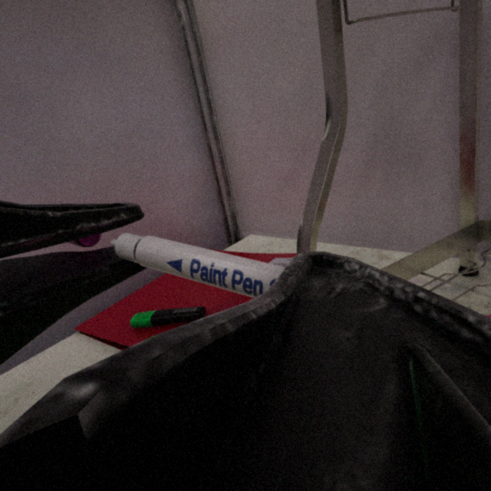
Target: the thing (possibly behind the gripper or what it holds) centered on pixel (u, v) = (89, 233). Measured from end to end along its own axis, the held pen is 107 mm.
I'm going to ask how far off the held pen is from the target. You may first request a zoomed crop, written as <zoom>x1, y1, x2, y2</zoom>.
<zoom>0, 150, 220, 370</zoom>
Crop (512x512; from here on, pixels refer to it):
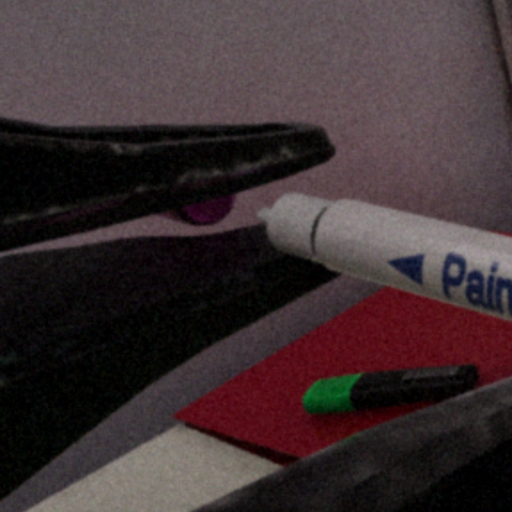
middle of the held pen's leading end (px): [259, 214]
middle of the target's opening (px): [207, 194]
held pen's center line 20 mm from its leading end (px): [374, 244]
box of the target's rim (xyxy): [180, 167, 232, 221]
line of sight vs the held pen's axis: 44°
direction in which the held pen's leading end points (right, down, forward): [-0.88, -0.19, 0.44]
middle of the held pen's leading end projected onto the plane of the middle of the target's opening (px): [158, 192]

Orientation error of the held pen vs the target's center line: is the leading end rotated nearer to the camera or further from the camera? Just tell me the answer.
nearer

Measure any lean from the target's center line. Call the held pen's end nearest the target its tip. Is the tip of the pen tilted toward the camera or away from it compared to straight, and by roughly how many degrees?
Toward the camera, 13°

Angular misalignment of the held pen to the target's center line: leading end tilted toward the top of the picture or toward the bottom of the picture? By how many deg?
2° up

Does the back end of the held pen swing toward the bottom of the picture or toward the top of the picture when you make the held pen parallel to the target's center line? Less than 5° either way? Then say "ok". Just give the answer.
ok

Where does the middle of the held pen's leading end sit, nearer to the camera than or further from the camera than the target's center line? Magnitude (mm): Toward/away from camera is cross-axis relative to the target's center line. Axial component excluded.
7.8 mm nearer
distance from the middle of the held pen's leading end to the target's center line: 7.9 mm
